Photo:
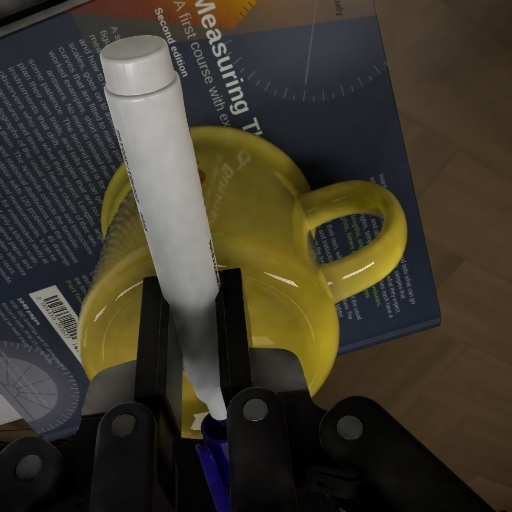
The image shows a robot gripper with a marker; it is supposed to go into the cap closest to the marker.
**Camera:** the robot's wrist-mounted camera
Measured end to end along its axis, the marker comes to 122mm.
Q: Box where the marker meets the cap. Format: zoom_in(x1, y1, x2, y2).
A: zoom_in(130, 332, 310, 512)
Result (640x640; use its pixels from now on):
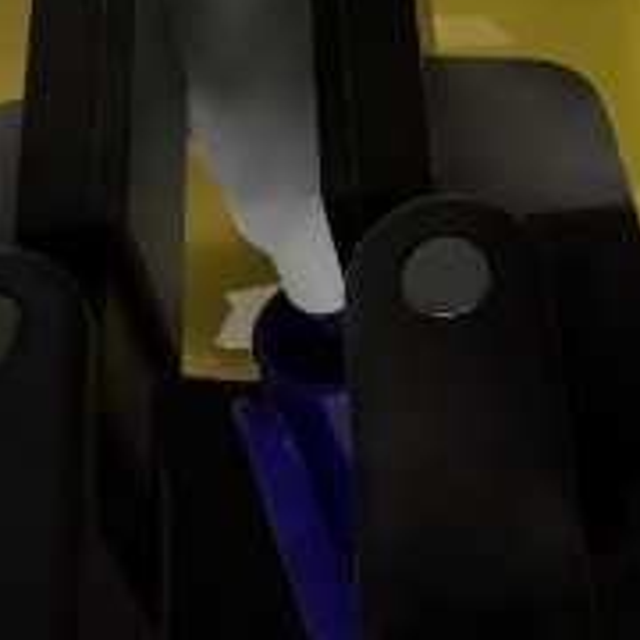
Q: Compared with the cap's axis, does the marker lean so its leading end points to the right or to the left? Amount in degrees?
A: 0°
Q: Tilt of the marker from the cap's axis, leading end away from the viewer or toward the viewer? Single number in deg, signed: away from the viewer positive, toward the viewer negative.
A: 7
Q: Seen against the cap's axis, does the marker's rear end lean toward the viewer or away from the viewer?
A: toward
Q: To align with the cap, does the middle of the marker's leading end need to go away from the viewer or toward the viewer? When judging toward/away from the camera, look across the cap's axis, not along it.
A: away
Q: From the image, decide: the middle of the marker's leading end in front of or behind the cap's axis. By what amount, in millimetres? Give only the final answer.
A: in front, 7.0 mm
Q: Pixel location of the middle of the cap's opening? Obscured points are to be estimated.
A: (332, 327)
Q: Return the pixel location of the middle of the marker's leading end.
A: (336, 327)
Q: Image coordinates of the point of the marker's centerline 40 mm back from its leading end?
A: (265, 32)
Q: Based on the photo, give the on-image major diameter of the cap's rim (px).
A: 140 px
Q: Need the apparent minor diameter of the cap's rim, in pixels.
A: 106 px
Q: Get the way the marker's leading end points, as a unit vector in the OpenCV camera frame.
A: [0.10, 0.76, 0.64]
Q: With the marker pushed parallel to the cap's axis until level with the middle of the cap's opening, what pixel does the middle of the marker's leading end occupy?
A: (350, 382)
